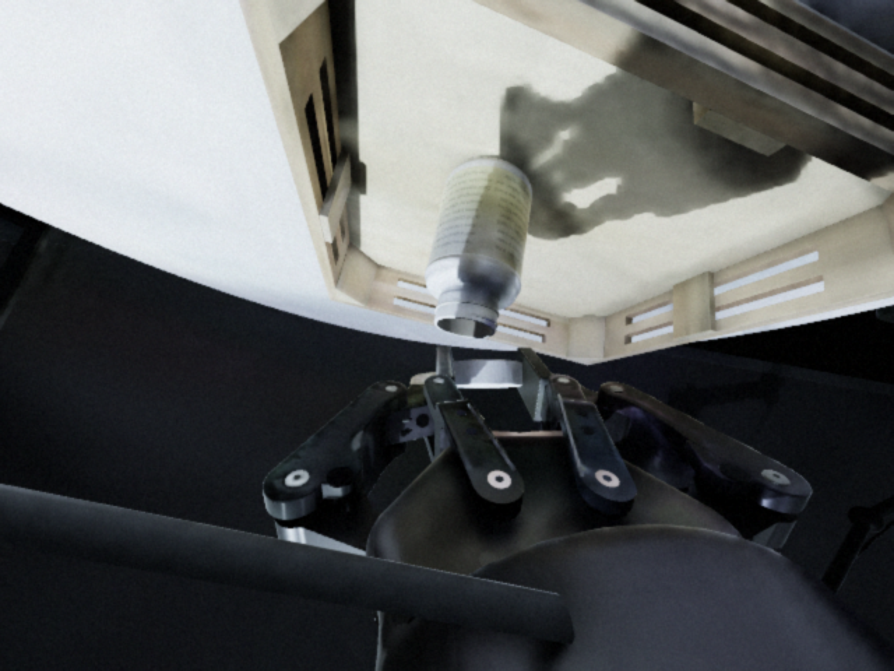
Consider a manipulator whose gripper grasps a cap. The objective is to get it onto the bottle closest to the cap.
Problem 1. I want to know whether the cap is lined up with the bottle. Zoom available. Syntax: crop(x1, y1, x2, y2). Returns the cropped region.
crop(420, 250, 620, 450)
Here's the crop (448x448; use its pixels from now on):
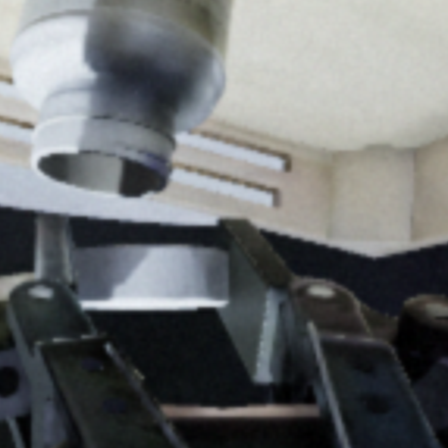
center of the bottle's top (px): (98, 175)
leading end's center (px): (142, 255)
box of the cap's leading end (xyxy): [56, 244, 229, 264]
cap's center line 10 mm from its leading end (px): (143, 298)
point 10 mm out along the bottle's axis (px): (91, 213)
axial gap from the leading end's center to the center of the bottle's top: 19.5 mm
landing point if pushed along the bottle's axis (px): (153, 177)
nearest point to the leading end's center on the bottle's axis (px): (85, 250)
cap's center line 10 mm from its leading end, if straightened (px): (135, 297)
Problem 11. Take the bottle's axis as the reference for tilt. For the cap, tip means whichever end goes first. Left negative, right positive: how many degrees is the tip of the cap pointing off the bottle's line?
-10°
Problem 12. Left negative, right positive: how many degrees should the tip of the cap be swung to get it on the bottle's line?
10°
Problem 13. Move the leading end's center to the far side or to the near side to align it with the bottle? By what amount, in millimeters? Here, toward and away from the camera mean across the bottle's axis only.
Unclear from this view: probably between 3.0 mm to the far side and 14.0 mm to the far side. I'd look again from closer, or from another side.
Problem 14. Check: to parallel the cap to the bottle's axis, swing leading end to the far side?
yes
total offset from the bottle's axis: 14.4 mm
